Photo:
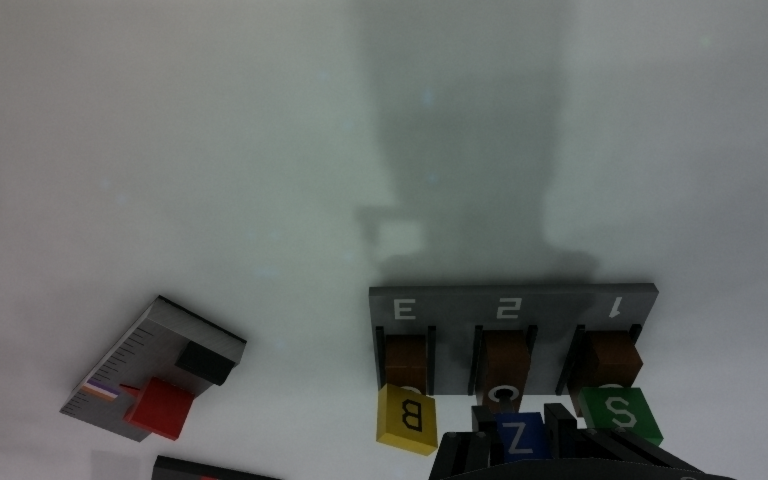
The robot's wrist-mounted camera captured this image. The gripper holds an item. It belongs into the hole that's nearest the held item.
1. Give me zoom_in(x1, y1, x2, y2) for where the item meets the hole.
zoom_in(450, 360, 560, 470)
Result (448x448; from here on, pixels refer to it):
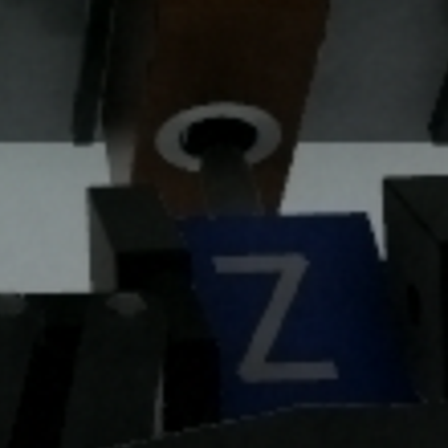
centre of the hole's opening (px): (218,138)
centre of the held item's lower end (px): (220,153)
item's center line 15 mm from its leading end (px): (250,271)
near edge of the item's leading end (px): (217,139)
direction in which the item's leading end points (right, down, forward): [0.00, -0.56, 0.83]
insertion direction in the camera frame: [0.03, -0.63, 0.78]

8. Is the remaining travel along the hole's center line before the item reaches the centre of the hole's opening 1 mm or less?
yes
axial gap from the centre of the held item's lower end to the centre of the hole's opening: 0.6 mm
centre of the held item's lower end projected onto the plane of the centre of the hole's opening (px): (219,148)
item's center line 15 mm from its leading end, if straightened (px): (244,278)
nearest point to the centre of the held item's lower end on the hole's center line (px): (219,143)

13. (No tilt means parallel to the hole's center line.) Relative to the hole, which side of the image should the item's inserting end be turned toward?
Right

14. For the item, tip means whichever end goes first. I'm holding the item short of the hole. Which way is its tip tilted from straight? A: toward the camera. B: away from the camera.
B

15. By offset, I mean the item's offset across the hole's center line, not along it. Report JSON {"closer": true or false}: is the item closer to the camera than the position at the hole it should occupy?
{"closer": false}

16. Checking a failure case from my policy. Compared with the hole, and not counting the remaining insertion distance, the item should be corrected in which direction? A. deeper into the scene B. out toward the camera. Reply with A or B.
B
